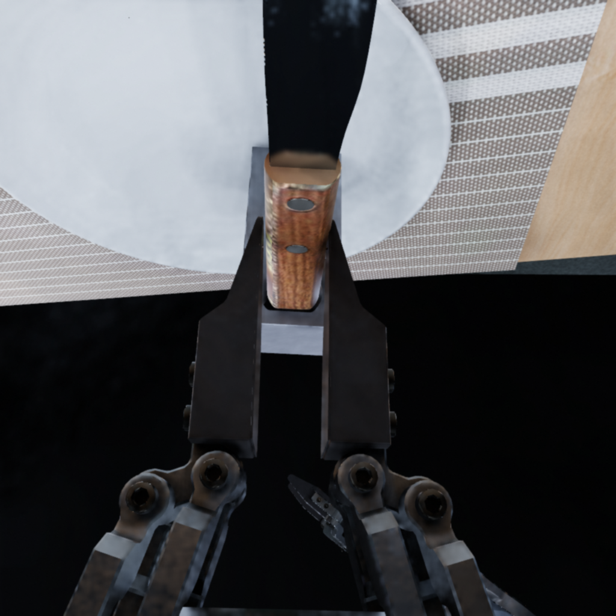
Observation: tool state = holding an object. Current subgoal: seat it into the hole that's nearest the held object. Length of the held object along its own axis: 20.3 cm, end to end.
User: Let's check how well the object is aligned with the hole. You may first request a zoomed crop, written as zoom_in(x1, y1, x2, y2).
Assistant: zoom_in(160, 120, 380, 340)
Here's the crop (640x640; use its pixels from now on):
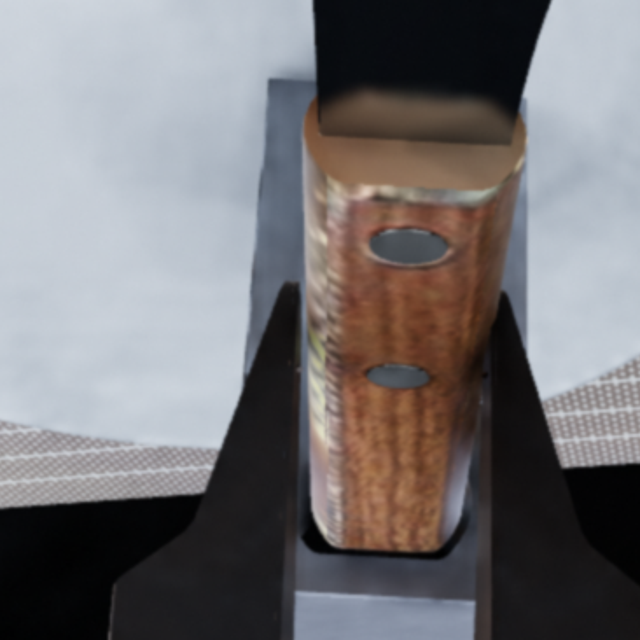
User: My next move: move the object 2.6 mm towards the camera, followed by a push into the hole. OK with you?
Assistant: No. That move goes the wrong way. Swing the object's back end 9° away from the camera, pivoting on its leading end. Move the object 2.6 mm away from the camera. Then push it straight in.
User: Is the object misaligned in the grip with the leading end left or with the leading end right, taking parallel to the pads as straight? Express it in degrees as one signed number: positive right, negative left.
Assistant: -1
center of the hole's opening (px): (380, 497)
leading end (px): (386, 509)
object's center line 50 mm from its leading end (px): (397, 374)
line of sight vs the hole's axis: 25°
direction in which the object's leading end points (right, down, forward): [-0.05, 0.24, 0.97]
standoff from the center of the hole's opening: 2.1 mm
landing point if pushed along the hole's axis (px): (385, 515)
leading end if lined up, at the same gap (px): (381, 490)
